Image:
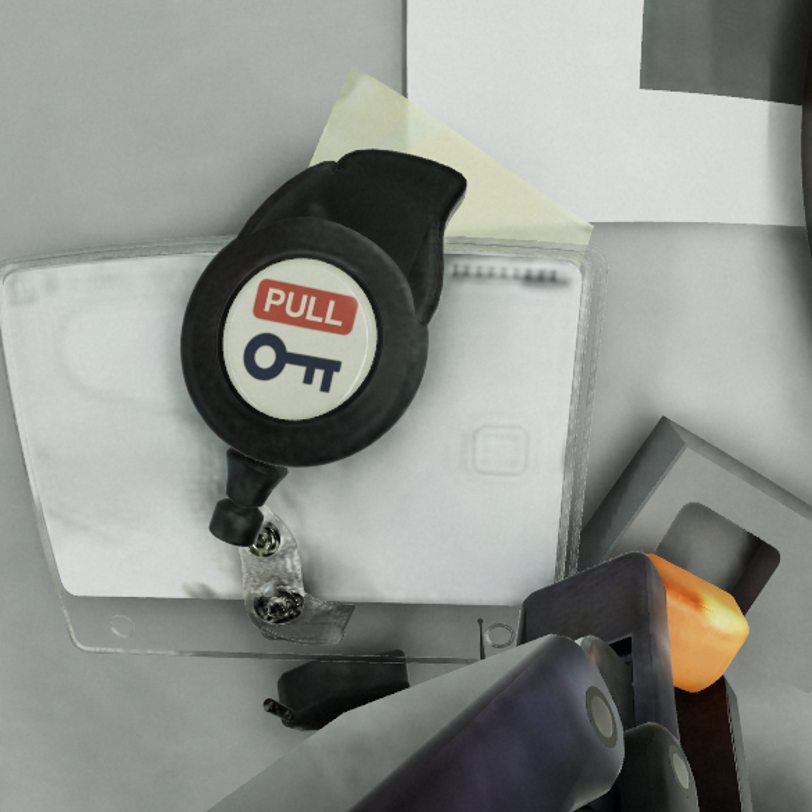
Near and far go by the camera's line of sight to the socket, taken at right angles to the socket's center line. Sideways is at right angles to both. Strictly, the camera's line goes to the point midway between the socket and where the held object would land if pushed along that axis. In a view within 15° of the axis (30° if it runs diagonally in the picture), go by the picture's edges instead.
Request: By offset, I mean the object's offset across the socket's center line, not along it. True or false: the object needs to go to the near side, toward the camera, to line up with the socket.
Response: True

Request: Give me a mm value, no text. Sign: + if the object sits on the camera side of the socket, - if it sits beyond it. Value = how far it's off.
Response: -1.1

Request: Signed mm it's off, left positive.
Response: 9.9 mm

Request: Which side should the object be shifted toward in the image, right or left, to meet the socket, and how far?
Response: Right, 9.9 mm
